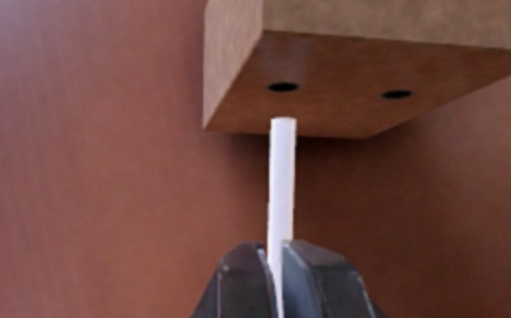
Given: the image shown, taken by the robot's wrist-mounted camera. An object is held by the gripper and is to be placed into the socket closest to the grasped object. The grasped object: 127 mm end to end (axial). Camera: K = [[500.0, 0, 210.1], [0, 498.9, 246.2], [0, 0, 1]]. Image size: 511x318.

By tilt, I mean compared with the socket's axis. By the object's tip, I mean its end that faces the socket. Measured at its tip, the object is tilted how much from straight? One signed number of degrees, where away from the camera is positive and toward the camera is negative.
-4.0°
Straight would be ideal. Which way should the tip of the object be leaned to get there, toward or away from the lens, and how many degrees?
Away from the lens, 4.0°
